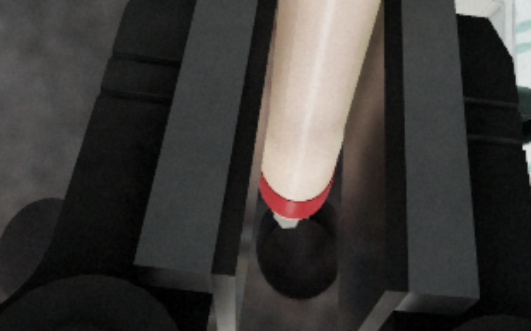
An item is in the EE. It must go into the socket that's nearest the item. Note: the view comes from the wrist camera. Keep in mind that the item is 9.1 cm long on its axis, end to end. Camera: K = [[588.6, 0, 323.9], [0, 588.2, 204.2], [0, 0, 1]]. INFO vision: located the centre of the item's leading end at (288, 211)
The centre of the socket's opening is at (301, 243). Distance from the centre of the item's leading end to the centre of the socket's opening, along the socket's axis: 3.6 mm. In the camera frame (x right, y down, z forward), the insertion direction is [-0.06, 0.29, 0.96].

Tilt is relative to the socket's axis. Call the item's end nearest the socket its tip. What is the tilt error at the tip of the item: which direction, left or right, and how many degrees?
Left, 4.4°

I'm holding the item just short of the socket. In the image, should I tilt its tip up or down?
Up

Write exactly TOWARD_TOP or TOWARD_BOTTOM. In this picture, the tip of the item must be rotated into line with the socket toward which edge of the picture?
TOWARD_TOP

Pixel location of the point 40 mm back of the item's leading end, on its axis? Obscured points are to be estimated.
(316, 56)

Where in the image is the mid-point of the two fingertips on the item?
(317, 55)

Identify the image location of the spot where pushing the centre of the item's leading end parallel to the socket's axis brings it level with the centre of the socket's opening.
(288, 217)

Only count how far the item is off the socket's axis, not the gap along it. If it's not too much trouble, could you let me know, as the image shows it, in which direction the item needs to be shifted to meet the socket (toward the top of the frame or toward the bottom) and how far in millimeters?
Toward the bottom of the frame, 4.8 mm

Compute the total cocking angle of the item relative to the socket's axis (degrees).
11.3°
